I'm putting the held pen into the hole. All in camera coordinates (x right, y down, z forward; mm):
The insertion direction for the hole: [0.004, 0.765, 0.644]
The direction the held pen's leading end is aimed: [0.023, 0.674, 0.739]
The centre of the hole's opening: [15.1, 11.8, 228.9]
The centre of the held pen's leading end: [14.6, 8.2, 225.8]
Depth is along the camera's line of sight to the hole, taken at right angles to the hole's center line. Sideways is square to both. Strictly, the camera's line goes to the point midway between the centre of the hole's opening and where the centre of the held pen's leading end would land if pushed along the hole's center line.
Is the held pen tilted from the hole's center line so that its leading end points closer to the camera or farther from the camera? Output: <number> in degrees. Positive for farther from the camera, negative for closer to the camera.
8
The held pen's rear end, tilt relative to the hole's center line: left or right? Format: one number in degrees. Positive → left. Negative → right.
0
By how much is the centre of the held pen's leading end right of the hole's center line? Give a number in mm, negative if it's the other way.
-0.5
